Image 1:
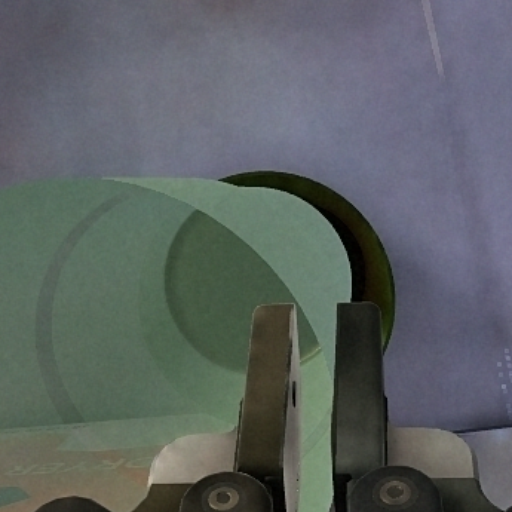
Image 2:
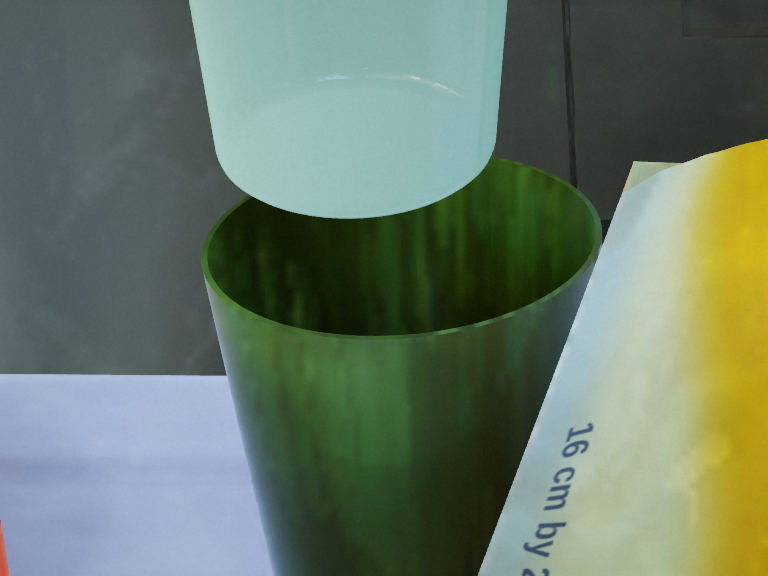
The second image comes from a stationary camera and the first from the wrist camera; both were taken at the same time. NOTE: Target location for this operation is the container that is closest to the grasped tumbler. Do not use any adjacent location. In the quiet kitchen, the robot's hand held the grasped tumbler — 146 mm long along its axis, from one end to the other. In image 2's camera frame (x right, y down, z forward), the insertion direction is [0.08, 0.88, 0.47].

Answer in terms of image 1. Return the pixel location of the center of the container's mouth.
[265, 302]

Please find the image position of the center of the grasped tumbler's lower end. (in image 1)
[258, 281]

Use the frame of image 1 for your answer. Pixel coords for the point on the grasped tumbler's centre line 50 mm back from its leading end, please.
[220, 315]

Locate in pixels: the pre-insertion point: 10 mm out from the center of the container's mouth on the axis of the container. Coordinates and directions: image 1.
[261, 305]

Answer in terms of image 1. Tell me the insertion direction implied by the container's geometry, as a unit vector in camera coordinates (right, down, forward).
[0.10, -0.12, 0.99]

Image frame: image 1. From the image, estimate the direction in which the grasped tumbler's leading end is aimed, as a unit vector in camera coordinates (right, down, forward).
[0.18, -0.20, 0.96]

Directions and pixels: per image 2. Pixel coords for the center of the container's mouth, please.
[401, 239]

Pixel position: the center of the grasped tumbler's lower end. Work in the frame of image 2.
[356, 149]

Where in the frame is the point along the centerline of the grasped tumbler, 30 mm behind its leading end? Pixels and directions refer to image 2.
[349, 9]

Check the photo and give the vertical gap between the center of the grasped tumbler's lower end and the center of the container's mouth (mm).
18.7 mm

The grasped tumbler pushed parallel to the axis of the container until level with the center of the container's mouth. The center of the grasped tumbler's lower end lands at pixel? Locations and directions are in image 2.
[364, 236]

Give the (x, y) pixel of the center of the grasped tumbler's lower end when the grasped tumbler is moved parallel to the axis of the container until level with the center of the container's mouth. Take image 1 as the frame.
[264, 276]

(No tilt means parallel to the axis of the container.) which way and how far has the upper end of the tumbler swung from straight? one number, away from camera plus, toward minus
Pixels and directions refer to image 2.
-6°

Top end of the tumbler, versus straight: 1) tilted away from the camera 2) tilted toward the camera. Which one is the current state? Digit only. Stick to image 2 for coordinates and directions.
2

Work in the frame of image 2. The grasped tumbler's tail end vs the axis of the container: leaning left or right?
Right

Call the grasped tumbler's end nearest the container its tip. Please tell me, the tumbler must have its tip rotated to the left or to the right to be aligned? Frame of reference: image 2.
To the right.

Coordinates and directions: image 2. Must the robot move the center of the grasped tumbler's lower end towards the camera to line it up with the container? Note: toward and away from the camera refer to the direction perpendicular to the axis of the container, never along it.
Yes

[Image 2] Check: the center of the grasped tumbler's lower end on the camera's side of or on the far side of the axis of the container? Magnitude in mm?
Far side, 2.9 mm

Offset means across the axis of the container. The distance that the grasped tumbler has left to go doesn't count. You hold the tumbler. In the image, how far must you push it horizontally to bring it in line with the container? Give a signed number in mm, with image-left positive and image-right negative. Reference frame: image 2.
-7.0 mm

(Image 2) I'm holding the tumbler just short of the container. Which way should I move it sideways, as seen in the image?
Right.

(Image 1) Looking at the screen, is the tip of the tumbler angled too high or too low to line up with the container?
Too high

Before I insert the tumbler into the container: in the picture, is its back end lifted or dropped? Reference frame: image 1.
Dropped
